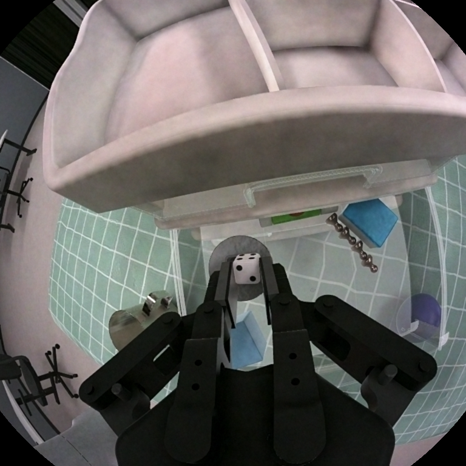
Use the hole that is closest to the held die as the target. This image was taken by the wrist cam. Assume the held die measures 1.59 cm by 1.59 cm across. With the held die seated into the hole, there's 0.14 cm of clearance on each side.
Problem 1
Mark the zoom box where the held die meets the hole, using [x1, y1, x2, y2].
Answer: [210, 230, 310, 330]
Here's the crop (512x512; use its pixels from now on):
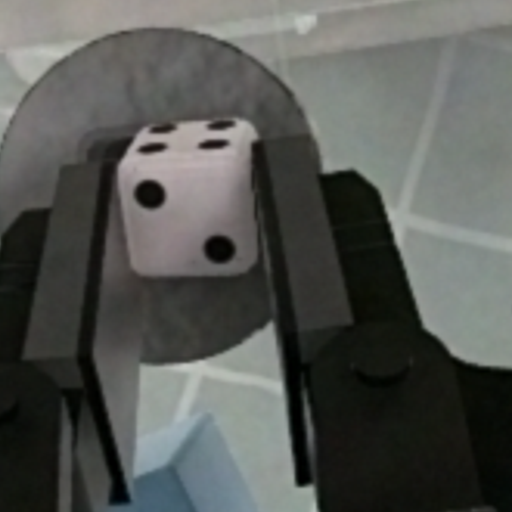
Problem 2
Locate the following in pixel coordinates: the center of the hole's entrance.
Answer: [152, 197]
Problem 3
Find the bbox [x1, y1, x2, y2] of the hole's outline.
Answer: [84, 126, 223, 266]
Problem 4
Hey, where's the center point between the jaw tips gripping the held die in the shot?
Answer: [195, 245]
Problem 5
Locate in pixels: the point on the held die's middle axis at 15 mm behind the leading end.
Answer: [186, 219]
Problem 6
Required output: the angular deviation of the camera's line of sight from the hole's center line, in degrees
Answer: 12°
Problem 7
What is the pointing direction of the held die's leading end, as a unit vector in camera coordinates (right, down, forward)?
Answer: [0.21, -0.21, 0.95]
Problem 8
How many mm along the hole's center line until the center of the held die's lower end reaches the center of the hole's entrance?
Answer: Unclear from nearly end-on: about 5 to 21 mm. A look from the side would settle it.
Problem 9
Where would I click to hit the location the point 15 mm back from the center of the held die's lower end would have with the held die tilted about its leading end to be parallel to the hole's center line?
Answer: [182, 176]
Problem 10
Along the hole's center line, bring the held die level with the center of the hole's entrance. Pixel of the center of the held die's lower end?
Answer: [217, 173]
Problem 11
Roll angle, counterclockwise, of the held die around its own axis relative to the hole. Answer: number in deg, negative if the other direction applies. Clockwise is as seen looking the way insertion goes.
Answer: -2
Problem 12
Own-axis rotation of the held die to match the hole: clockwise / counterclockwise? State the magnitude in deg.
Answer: counterclockwise, 2°
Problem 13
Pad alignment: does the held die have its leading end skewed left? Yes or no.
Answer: no
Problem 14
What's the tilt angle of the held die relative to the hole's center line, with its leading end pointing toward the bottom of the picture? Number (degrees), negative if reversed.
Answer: -20
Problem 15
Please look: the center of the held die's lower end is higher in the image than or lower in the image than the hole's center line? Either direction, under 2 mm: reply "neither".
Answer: higher
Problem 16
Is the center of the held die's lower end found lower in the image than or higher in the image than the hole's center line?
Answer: higher
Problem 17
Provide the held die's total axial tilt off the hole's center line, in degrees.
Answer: 20°
